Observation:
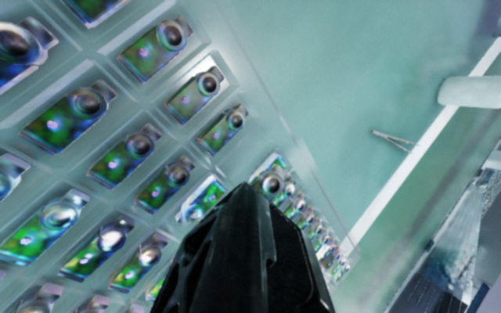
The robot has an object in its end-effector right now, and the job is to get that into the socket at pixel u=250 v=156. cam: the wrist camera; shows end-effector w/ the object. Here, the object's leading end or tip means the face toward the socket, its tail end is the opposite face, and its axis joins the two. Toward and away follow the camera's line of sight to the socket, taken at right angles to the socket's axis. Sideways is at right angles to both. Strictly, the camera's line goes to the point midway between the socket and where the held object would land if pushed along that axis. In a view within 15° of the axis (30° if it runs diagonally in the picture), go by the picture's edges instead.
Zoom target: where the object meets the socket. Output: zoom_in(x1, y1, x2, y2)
zoom_in(150, 70, 300, 220)
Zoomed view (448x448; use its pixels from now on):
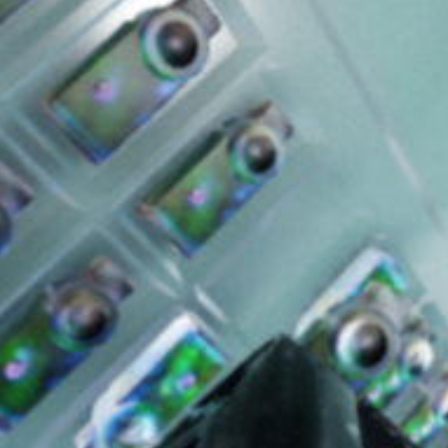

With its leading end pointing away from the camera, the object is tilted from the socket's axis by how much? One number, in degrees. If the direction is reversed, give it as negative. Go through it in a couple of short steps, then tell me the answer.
Leading end at (321, 360)
10 mm back along its center line: (340, 377)
If it were straight, that would be at (355, 388)
The difference has a component of 15.9 px closer to the camera
At about 4.43 px/mm, that's 15.9 / 4.43 = 3.6 mm
Its tail end leans asin(3.6 / 10) = 21° that way, so its leading end points farther from the camera
So: 21

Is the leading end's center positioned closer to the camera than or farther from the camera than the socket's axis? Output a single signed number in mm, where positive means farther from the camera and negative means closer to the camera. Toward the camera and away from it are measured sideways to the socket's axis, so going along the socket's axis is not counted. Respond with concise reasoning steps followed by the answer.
Leading end at (321, 360), socket at (298, 259)
Gap along the axis ≈ 24.5 mm
Pushed straight in, it lands at (257, 308)
Its miss has a component of 5.5 px closer to the camera
Scale that way ≈ 3.9 px/mm
Offset = 5.5 / 3.9 = 1.4 mm
So: -1.4
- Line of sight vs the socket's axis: 36°
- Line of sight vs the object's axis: 23°
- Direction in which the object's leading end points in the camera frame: [-0.26, -0.08, 0.96]
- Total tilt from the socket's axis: 21°
